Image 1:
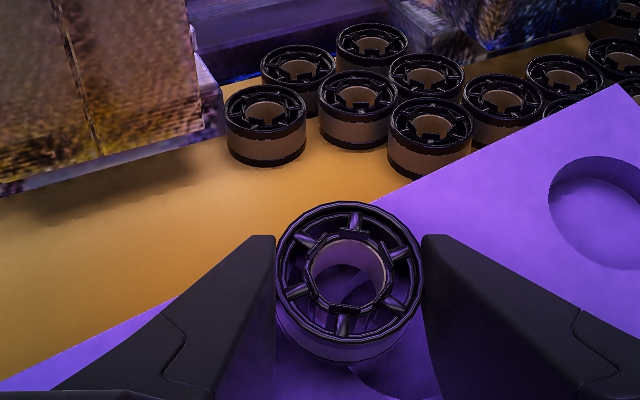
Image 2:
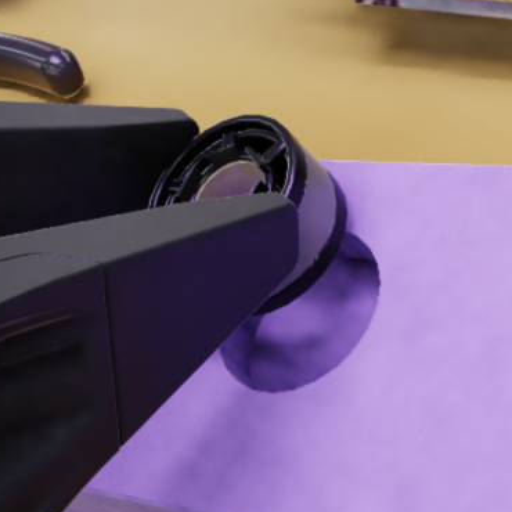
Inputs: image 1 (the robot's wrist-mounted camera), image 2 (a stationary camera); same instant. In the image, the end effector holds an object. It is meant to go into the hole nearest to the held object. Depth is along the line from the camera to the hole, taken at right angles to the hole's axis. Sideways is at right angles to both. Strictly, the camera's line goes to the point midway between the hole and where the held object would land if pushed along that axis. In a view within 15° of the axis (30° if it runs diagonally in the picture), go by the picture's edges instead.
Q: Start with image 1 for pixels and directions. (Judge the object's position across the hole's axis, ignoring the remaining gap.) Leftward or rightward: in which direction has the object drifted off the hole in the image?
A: Leftward

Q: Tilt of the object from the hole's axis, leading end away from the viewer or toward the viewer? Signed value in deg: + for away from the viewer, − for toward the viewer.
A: 1.5

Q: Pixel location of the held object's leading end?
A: (342, 296)

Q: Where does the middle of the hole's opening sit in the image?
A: (406, 325)

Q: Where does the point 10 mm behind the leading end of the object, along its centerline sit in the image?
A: (347, 277)

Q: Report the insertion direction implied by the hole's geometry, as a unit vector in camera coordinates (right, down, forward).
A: [-0.06, 0.49, 0.87]

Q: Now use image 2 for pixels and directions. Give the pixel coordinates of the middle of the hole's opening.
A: (297, 308)

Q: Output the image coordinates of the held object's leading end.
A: (272, 239)

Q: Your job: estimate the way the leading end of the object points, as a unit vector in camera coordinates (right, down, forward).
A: [0.52, 0.45, 0.72]

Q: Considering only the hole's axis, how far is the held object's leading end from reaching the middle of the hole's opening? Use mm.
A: 1.8 mm

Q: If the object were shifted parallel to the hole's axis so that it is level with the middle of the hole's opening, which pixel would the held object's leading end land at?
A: (279, 245)

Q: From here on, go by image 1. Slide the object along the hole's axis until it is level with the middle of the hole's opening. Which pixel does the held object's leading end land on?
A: (342, 300)

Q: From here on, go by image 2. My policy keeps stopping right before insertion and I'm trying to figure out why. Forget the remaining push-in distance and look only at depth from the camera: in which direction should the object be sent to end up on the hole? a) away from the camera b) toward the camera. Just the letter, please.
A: b

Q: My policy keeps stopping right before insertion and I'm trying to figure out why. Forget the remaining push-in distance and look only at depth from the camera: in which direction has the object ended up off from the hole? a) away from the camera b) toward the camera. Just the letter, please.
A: a

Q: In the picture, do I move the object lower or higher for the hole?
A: Move it lower in the picture.
